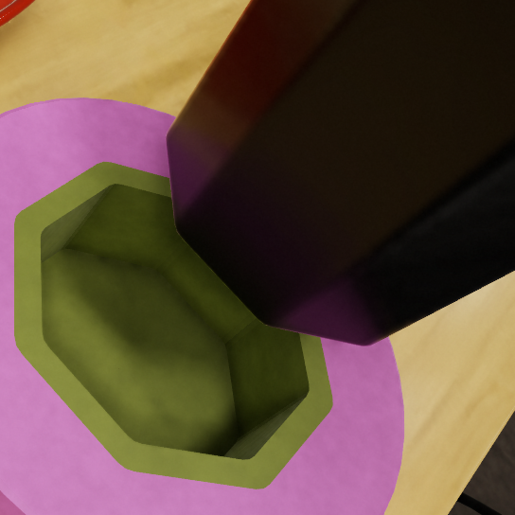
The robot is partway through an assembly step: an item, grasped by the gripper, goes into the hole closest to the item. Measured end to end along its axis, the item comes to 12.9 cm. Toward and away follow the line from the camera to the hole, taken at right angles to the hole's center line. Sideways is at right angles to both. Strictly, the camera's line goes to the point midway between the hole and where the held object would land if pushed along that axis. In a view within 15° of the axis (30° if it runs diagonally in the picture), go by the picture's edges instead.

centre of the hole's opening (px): (177, 312)
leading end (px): (290, 215)
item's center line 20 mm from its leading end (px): (365, 147)
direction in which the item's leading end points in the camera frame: [-0.38, 0.49, 0.79]
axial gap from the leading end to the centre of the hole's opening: 21 mm
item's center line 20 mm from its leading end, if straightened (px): (365, 145)
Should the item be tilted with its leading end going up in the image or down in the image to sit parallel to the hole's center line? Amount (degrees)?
0°
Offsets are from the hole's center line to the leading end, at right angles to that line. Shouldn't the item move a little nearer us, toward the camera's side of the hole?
Yes
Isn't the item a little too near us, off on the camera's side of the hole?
No
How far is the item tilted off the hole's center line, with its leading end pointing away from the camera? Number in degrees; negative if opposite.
1
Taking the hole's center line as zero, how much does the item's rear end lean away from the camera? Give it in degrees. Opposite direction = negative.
-1
